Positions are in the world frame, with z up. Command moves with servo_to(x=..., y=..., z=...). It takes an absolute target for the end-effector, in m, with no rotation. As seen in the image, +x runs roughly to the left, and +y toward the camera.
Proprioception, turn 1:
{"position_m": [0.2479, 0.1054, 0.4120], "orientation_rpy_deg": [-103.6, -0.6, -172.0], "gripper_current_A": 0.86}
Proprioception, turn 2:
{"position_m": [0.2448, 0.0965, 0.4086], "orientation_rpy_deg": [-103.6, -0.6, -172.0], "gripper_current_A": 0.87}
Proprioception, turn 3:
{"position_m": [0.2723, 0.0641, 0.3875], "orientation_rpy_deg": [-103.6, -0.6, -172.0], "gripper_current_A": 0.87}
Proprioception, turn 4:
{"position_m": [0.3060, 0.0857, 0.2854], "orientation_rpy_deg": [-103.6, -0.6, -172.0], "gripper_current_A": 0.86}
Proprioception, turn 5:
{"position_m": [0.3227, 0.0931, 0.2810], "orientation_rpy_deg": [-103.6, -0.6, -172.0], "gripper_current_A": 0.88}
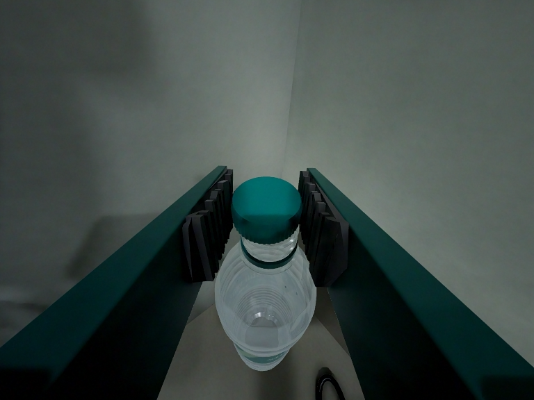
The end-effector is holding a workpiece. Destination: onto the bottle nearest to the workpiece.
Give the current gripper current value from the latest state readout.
0.88 A

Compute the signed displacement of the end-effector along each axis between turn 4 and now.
[0.0167, 0.0074, -0.0044]

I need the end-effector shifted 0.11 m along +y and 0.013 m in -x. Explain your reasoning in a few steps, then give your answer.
Now at [0.3227, 0.0931, 0.2810]
Move by [-0.0130, 0.1100, 0.0000]
x: 0.3227 - 0.0130 = 0.3097
y: 0.0931 + 0.1100 = 0.2031
z: 0.2810 + 0.0000 = 0.2810
Final answer: servo_to(x=0.3097, y=0.2031, z=0.2810)
